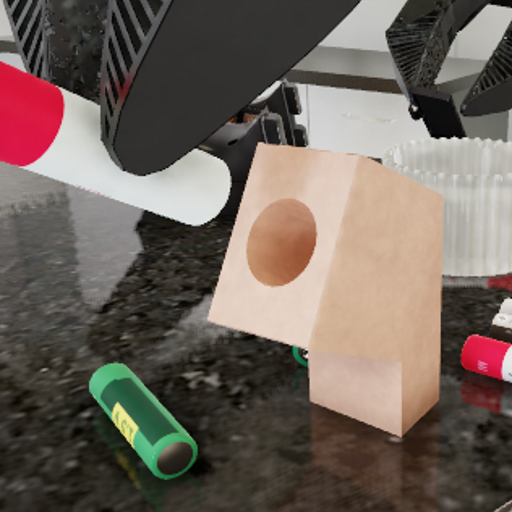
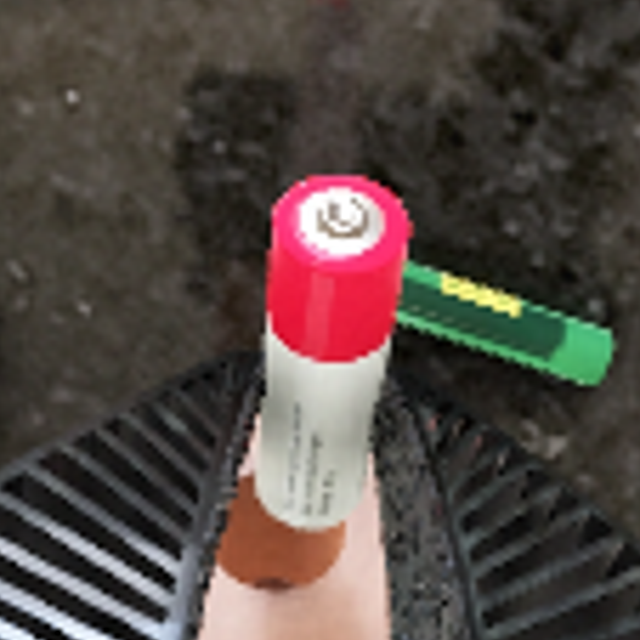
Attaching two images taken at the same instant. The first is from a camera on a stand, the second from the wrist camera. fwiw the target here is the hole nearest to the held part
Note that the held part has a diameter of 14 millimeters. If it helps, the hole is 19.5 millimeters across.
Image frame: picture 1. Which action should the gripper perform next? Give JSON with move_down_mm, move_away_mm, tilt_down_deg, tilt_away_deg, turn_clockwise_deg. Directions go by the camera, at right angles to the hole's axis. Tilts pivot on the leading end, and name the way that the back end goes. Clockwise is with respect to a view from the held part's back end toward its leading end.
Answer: {"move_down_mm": 5.1, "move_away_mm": -4.1, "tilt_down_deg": 2, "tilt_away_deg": -1, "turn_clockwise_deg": 0}
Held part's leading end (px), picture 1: (205, 191)
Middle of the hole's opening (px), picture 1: (280, 242)
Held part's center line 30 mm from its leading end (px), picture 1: (61, 135)
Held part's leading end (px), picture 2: (310, 481)
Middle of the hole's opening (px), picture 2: (276, 528)
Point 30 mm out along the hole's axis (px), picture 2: (285, 395)
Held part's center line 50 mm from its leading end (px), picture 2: (342, 214)
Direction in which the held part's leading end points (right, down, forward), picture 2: [-0.09, 0.73, 0.68]
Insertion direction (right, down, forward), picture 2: [-0.08, 0.76, 0.65]
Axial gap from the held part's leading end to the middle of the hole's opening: 19.4 mm
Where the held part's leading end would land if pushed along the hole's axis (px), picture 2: (302, 563)
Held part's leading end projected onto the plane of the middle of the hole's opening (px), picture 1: (275, 215)
